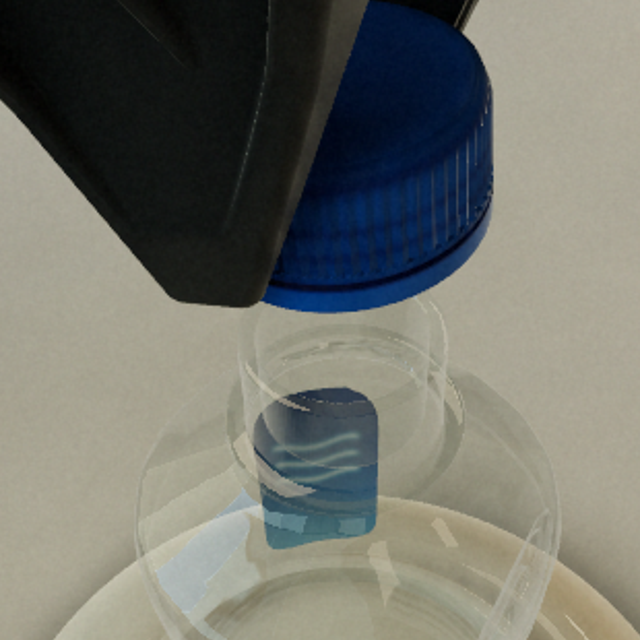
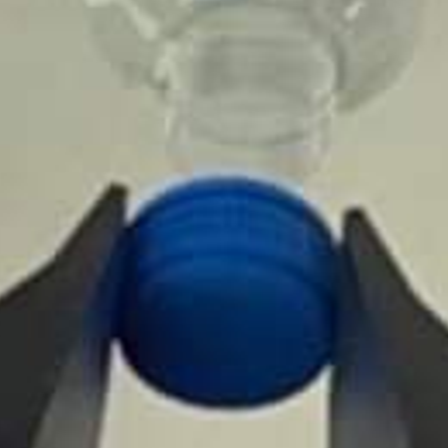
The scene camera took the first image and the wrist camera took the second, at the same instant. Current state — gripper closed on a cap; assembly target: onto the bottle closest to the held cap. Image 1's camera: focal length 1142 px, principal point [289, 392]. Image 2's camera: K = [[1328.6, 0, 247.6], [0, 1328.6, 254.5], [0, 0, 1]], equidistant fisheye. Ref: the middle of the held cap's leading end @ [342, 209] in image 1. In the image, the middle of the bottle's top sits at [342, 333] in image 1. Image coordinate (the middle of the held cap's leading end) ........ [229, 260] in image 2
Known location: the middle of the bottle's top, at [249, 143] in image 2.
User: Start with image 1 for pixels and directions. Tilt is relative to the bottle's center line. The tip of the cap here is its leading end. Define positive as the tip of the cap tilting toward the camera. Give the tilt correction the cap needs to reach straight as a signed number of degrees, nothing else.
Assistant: -2
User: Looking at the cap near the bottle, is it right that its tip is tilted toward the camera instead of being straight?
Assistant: Yes
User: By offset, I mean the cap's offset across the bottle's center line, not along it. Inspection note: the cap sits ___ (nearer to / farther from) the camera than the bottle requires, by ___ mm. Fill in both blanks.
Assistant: Nearer to, 2.8 mm
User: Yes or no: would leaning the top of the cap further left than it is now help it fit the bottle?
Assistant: no
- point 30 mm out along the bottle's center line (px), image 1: [337, 141]
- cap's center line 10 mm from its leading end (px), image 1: [334, 133]
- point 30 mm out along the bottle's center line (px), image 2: [244, 289]
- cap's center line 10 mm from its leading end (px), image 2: [227, 309]
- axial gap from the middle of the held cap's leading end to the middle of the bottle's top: 23.0 mm
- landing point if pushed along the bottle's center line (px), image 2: [234, 150]
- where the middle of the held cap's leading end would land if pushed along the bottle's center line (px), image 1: [345, 349]
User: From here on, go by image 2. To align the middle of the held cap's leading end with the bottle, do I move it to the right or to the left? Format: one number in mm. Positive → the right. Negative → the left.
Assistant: 2.3
